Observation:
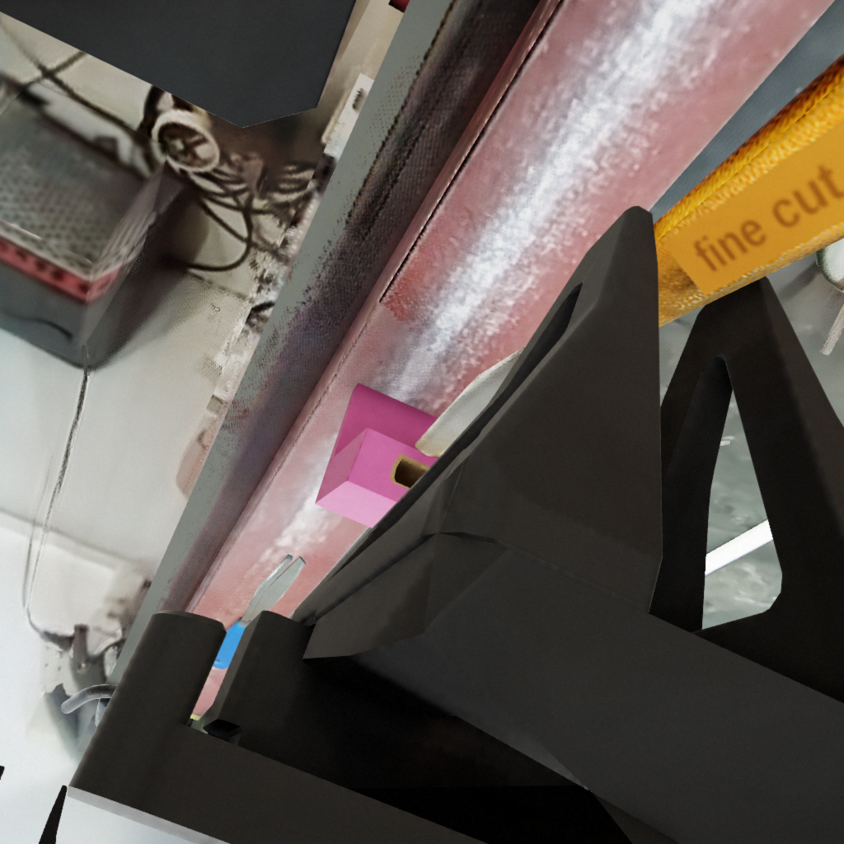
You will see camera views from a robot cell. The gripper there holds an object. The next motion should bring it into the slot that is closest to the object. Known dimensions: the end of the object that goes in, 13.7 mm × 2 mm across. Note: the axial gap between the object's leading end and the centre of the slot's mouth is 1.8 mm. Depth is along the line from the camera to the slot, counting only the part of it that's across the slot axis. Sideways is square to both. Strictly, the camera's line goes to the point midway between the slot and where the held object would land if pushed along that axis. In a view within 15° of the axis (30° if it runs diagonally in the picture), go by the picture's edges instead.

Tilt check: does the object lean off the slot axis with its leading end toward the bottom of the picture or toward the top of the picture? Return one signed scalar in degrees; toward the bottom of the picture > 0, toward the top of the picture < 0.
1
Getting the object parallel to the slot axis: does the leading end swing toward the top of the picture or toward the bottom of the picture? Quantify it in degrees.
Up, 1°
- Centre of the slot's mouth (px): x=426, y=480
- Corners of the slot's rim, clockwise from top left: x=401, y=455, x=459, y=481, x=451, y=505, x=391, y=480
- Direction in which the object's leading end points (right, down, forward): [-0.30, 0.24, 0.92]
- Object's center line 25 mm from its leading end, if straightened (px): x=452, y=434
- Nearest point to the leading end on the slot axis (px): x=427, y=480
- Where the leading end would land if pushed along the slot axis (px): x=423, y=453
